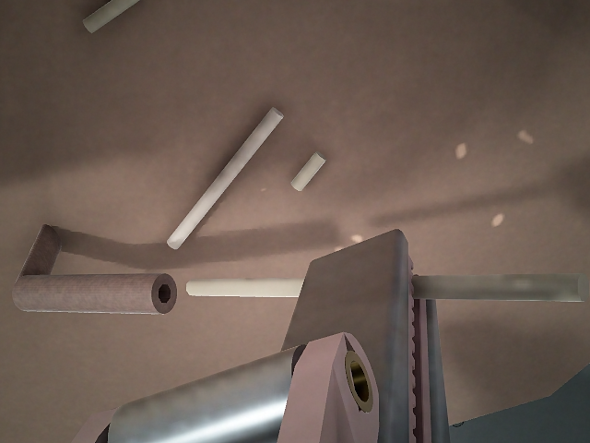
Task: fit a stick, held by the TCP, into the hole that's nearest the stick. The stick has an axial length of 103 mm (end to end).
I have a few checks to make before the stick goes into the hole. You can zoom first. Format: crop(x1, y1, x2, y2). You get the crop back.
crop(130, 220, 300, 390)
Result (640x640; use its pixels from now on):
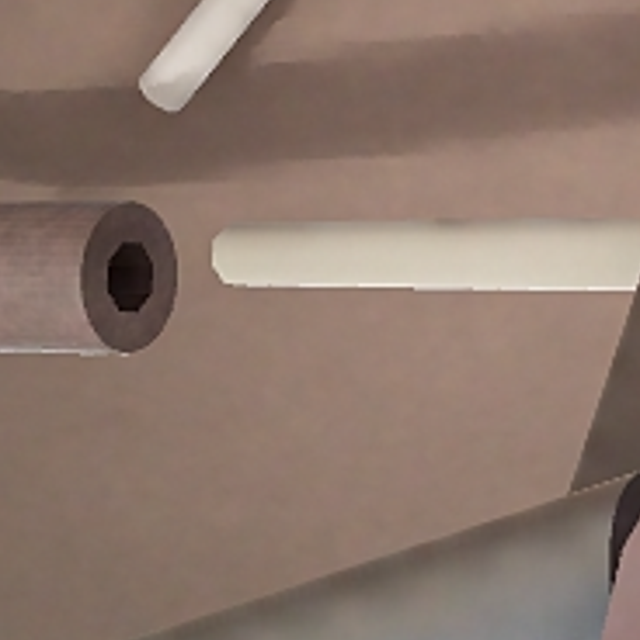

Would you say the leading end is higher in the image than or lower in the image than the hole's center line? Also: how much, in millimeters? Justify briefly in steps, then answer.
Leading end at (237, 253), hole at (130, 277)
Gap along the axis ≈ 9.5 mm
Pushed straight in, it lands at (131, 254)
Its miss has a component of 22.9 px toward the top of the picture
Scale that way ≈ 13.89 px/mm
Offset = 22.9 / 13.89 = 1.6 mm
Answer: Higher, 1.6 mm

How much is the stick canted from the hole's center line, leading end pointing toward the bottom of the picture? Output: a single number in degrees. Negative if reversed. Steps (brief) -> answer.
Leading end at (237, 253)
30 mm back along its center line: (522, 253)
If it were straight, that would be at (613, 253)
The difference has a component of 1.3 px toward the bottom of the picture
At about 15.81 px/mm, that's 1.3 / 15.81 = 0.1 mm
Its tail end leans asin(0.1 / 30) = 0° that way
Answer: 0

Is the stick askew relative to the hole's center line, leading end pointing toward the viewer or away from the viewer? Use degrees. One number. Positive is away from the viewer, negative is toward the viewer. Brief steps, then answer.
If it were straight, the stick would be seen about 53° from end-on
It's seen about 35° from end-on
Its tail end leans 53 - 35 = 18° toward the viewer, so its leading end points away from the viewer
Answer: +18

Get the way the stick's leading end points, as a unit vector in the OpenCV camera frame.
[-0.69, 0.07, 0.72]
